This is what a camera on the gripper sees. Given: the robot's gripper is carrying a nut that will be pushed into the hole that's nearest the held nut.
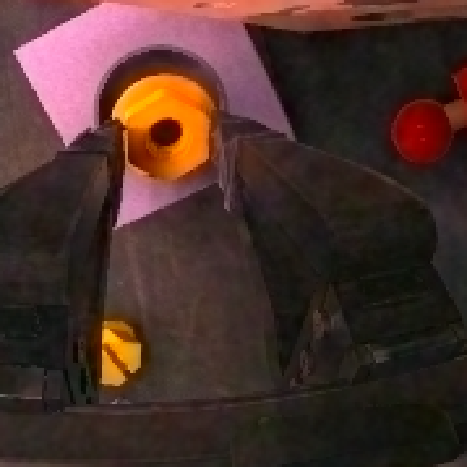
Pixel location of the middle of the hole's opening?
(161, 112)
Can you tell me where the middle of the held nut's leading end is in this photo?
(165, 127)
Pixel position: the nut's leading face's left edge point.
(110, 127)
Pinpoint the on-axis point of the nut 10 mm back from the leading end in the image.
(167, 137)
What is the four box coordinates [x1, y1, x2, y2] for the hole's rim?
[98, 50, 223, 171]
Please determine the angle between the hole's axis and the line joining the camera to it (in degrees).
14 degrees
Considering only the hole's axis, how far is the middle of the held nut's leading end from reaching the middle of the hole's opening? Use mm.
Unclear from nearly end-on: probably 0 to 9 mm. A look from the side would settle it.
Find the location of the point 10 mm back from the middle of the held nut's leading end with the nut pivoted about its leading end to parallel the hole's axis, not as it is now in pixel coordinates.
(166, 136)
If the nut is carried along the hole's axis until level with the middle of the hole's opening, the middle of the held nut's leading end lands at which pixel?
(164, 124)
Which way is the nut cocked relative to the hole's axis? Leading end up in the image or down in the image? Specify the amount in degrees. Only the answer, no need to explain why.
Up, 1 degree
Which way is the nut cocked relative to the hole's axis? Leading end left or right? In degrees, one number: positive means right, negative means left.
-1
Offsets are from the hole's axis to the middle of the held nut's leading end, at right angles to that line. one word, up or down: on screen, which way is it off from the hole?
down
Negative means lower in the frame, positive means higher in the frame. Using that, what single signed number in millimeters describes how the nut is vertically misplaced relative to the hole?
-4 mm
